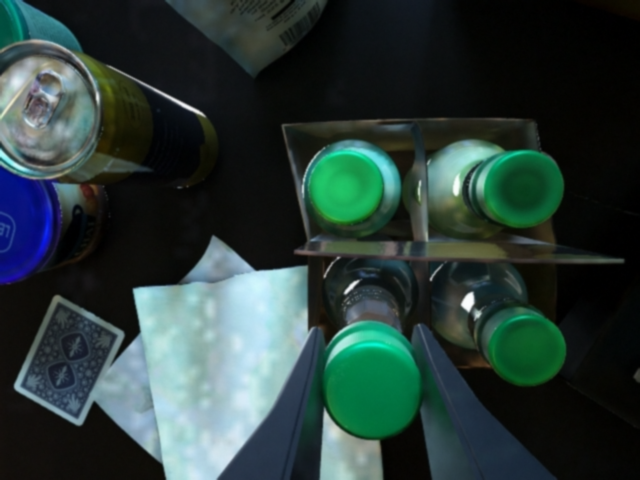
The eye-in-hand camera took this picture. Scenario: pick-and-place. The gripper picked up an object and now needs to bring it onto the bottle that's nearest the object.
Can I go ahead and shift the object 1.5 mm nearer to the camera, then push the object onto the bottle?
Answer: No. That move goes the wrong way. Tilt the object's tail end 2° further from the camera, pivoting on its leading end. Shift the object 1.5 mm further from the camera. Then guide it straight on.

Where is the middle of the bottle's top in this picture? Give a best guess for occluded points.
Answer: (371, 337)

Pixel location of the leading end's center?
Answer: (369, 364)

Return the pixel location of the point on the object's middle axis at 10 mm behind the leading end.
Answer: (370, 377)

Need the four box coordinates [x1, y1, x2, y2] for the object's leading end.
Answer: [324, 320, 414, 408]

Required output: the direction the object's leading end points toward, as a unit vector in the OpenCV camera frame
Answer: [0.08, -0.07, 0.99]

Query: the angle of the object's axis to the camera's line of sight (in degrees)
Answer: 19

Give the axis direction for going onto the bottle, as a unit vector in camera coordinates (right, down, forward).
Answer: [0.10, -0.10, 0.99]

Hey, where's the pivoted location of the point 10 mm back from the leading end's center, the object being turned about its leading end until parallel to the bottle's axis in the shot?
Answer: (369, 379)

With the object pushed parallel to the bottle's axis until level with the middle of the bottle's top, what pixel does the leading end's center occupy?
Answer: (368, 333)

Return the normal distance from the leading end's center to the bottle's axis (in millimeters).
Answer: 1.8
